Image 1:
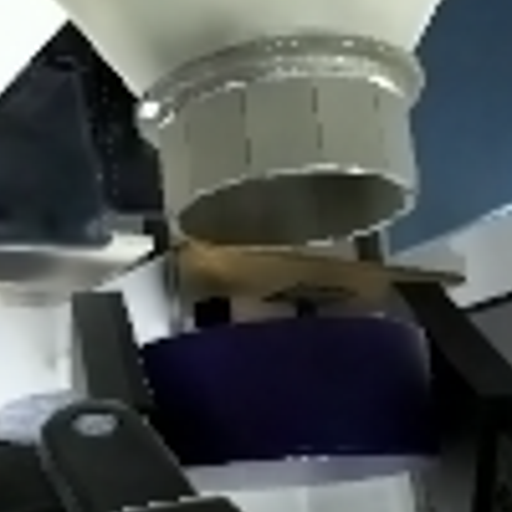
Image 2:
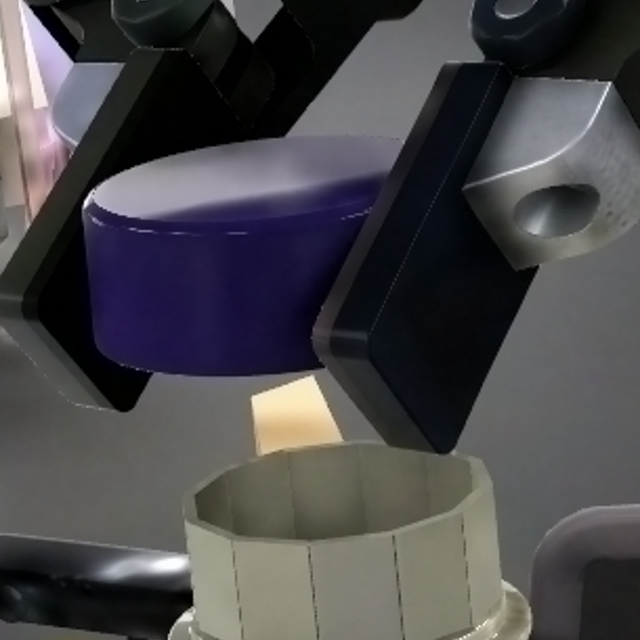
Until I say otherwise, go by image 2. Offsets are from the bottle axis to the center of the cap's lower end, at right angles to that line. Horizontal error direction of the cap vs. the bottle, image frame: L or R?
L
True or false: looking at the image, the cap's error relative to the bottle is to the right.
False
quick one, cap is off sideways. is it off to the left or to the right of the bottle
to the left
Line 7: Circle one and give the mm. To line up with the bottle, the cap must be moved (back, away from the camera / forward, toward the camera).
Forward, toward the camera, 3 mm
